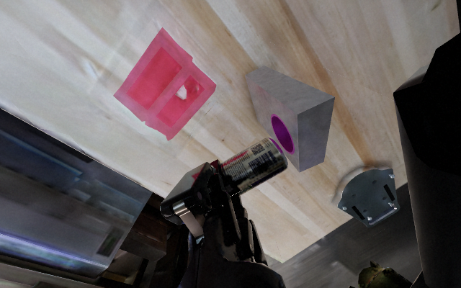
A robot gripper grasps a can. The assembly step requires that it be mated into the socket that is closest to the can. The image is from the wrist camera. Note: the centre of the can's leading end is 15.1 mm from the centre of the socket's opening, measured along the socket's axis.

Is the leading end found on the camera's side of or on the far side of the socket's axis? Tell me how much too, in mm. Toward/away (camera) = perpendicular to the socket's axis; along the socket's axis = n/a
Can't tell exactly from this view: probably between 11.0 mm to the camera's side and 8.0 mm to the far side. A closer look or another angle would help.

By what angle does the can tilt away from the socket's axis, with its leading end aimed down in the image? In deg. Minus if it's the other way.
-5

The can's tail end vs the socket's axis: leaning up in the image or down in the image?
down

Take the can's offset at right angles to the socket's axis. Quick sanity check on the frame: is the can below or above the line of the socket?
Below

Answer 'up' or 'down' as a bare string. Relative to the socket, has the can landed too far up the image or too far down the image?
down
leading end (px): (278, 151)
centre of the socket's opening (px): (281, 134)
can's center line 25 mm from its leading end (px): (262, 160)
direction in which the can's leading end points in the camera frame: [0.86, -0.50, -0.05]
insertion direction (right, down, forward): [0.90, -0.42, -0.06]
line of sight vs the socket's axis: 73 degrees
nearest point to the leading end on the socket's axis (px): (271, 138)
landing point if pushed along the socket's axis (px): (288, 147)
